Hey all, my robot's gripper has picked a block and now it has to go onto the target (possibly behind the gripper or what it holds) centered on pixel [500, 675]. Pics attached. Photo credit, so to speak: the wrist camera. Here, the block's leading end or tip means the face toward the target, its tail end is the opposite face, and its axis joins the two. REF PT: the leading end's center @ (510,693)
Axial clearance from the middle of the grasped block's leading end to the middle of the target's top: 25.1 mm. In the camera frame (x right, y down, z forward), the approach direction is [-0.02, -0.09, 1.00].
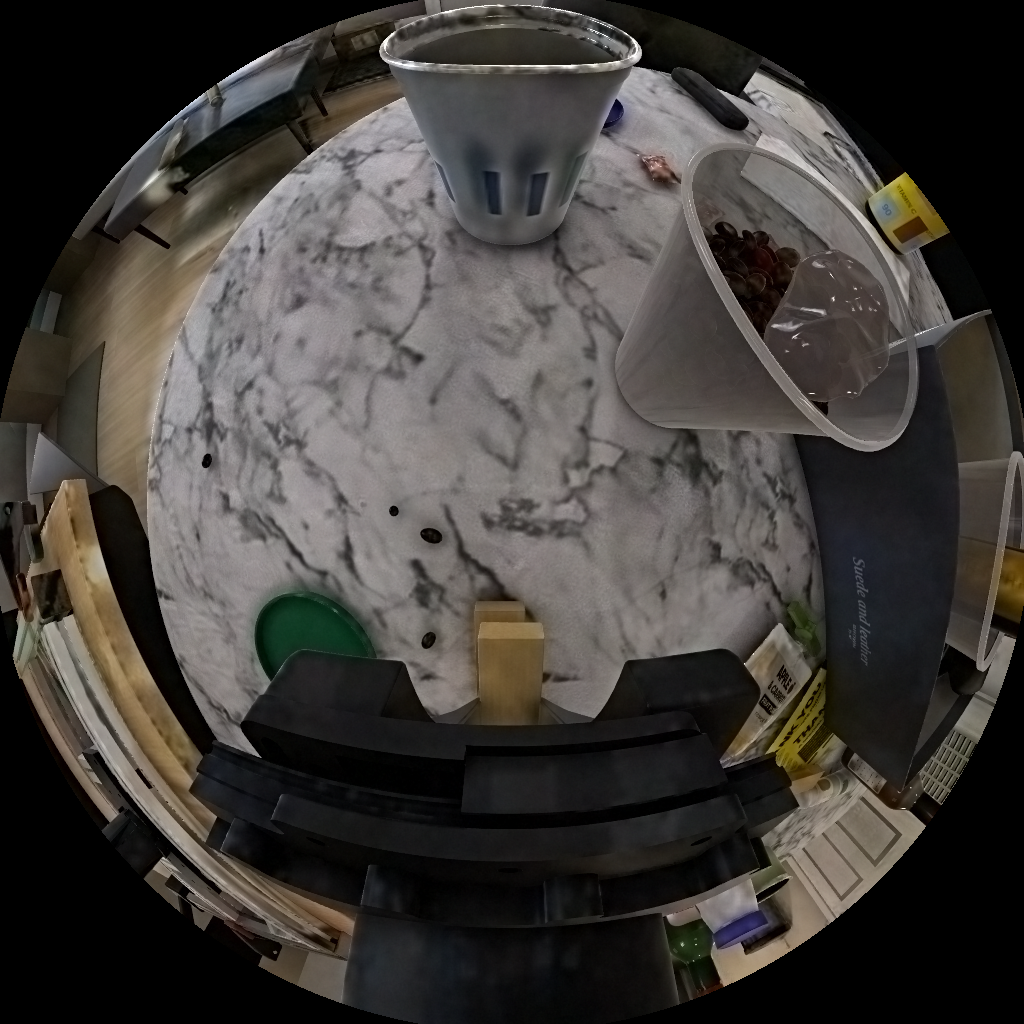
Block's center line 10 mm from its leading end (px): (510,707)
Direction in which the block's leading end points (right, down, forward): [0.00, -0.14, 0.99]
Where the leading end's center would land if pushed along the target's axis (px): (509,666)
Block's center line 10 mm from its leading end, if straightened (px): (510,706)
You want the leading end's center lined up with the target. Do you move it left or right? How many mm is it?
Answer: 5 mm left
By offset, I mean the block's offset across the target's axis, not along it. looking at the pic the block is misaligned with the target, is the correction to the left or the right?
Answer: to the left
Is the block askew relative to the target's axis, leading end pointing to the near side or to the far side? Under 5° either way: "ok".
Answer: ok
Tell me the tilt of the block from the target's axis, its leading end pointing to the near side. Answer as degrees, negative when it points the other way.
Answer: 3
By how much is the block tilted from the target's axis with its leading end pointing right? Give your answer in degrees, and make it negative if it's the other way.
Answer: 1
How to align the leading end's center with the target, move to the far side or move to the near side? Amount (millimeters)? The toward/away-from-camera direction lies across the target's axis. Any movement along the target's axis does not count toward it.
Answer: 6 mm to the far side
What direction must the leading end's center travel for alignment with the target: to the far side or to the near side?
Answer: Far side
